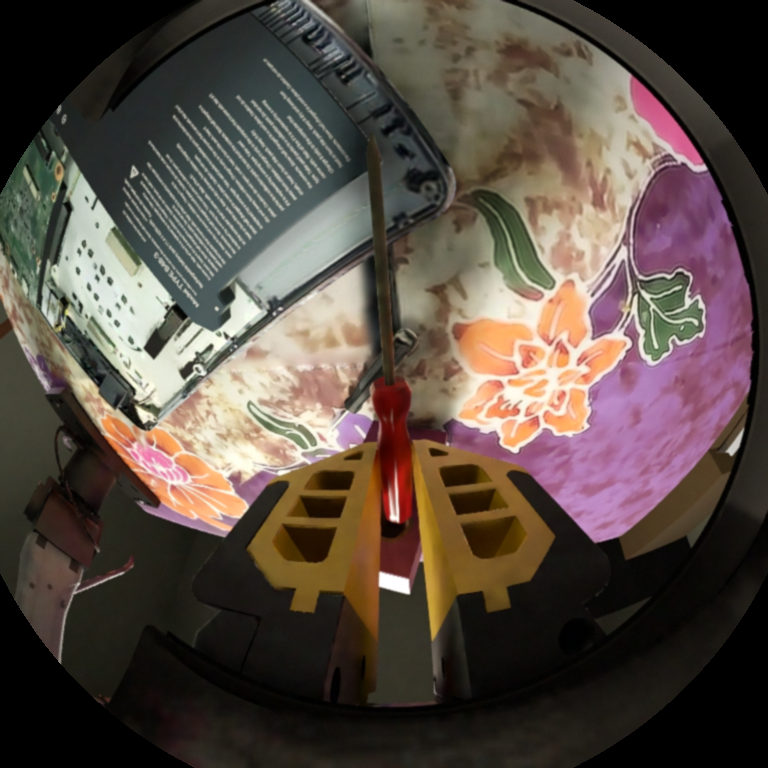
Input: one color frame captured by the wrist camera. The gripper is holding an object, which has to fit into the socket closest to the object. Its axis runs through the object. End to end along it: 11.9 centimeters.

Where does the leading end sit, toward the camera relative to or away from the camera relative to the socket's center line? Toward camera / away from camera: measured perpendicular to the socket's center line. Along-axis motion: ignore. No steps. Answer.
toward
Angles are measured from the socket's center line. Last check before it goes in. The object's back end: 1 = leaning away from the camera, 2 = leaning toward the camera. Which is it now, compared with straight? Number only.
1
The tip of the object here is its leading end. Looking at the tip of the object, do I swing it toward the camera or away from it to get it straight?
Away
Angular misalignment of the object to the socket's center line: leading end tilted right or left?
left
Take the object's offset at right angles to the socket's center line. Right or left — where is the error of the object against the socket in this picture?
Right
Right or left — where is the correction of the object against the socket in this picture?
Left
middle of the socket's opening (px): (389, 520)
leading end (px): (398, 516)
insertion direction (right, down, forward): [0.09, 0.78, 0.62]
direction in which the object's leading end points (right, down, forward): [0.07, 0.87, 0.49]
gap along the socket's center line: 8.3 mm
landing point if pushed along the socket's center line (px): (399, 524)
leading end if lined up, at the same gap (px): (387, 511)
